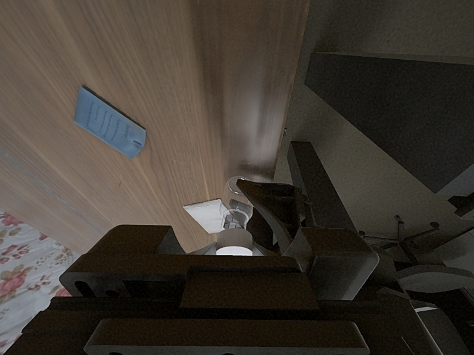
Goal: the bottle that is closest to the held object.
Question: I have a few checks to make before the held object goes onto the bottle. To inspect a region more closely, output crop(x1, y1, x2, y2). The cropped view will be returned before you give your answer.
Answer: crop(180, 170, 280, 270)
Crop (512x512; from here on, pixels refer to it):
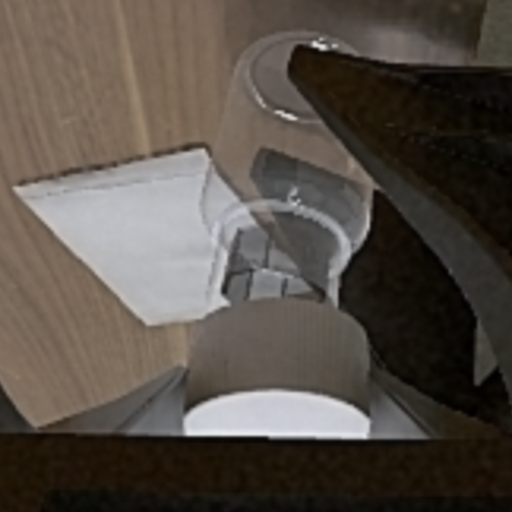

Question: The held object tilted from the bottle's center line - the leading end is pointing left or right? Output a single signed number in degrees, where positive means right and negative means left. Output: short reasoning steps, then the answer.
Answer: Leading end at [278, 343]
10 mm back along its center line: [277, 391]
If it were straight, that would be at [271, 391]
The difference has a component of 6.0 px right
At about 5.04 px/mm, that's 6.0 / 5.04 = 1.2 mm
Its rear end leans asin(1.2 / 10) = 7° that way, so its leading end points left
Final answer: -7

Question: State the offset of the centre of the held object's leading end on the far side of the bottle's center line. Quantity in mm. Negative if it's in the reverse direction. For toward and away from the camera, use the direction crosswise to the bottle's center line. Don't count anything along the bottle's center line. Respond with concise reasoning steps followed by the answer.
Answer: Leading end at [278, 343], bottle at [271, 296]
Gap along the axis ≈ 20.4 mm
Pushed straight on, it lands at [290, 258]
Its miss has a component of 40.2 px closer to the camera
Scale that way ≈ 2.29 px/mm
Offset = 40.2 / 2.29 = 17.6 mm
Final answer: -17.6
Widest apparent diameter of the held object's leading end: 177 px
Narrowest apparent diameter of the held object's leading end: 86 px
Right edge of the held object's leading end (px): [366, 347]
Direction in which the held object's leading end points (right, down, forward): [0.01, -0.66, 0.75]
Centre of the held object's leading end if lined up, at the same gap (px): [258, 378]
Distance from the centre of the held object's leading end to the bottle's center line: 17.8 mm
